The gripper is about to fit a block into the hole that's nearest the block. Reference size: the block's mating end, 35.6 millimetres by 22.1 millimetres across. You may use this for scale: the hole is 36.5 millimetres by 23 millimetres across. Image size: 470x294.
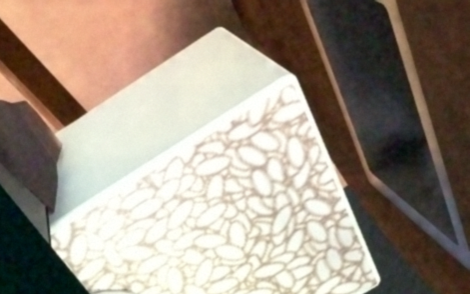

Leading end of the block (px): (303, 153)
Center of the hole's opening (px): (376, 106)
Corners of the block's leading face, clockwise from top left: (220, 22), (296, 71), (384, 284), (307, 207)
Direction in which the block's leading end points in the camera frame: [0.84, -0.53, -0.13]
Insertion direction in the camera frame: [0.85, -0.50, -0.16]
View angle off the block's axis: 78 deg
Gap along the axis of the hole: 11 mm
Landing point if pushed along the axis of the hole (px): (377, 110)
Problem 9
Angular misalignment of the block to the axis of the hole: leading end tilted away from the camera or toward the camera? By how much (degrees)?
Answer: Away, 2 deg
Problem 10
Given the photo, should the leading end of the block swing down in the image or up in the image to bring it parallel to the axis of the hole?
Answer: Down
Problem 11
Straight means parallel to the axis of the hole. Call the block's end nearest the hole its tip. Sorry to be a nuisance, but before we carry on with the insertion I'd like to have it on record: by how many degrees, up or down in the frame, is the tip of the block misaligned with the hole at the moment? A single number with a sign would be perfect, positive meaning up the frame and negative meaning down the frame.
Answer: +2°
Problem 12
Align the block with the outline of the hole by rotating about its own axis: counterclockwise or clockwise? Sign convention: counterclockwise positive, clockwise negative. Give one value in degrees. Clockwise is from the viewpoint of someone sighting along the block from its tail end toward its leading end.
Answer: 1
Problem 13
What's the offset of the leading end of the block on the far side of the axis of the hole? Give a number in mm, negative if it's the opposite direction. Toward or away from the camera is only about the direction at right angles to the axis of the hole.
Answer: 0
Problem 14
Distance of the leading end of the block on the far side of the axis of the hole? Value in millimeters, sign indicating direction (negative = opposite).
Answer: 0
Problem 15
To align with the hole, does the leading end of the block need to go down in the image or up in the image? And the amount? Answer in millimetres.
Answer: Up, 1 mm
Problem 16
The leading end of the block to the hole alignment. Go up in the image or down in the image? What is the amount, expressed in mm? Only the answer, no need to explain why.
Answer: Up, 1 mm
